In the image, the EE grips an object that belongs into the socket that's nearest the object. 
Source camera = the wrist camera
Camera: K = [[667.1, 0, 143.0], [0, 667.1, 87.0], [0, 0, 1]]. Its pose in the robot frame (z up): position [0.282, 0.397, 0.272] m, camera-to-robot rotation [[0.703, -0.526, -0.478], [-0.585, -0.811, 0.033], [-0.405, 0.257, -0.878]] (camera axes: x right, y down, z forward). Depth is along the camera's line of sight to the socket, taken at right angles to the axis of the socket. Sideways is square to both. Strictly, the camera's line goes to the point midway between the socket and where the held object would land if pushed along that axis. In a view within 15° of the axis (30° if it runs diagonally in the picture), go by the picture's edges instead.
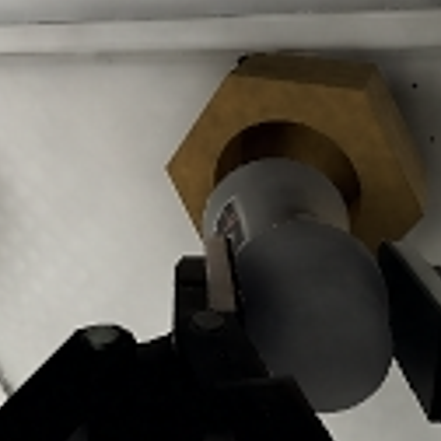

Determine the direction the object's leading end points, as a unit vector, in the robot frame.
[-0.35, 0.15, -0.92]

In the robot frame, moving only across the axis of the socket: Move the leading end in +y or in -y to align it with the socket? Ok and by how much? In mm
+y, 6 mm

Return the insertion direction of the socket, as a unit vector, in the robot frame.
[0.00, 0.00, -1.00]

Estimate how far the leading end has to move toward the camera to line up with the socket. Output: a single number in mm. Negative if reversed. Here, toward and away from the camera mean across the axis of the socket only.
8

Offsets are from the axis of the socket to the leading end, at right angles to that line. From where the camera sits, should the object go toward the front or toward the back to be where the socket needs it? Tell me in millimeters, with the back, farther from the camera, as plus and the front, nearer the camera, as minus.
-8 mm

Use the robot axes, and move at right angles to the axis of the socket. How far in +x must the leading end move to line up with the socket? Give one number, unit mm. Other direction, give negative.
6

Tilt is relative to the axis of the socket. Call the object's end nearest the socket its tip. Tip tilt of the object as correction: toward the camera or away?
As correction, the tip should be tilted 14° toward the camera.

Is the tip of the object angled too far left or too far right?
Too far left

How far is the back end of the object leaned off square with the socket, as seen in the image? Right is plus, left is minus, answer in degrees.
17°

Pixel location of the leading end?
[274, 226]

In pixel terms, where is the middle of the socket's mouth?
[284, 190]

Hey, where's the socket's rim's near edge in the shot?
[317, 129]

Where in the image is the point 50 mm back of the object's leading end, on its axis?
[306, 308]

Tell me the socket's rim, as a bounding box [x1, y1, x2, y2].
[214, 120, 361, 257]

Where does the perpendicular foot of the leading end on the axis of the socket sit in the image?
[277, 203]

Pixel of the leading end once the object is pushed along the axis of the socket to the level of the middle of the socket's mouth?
[281, 213]

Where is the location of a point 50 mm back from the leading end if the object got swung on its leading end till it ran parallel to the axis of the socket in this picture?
[225, 318]
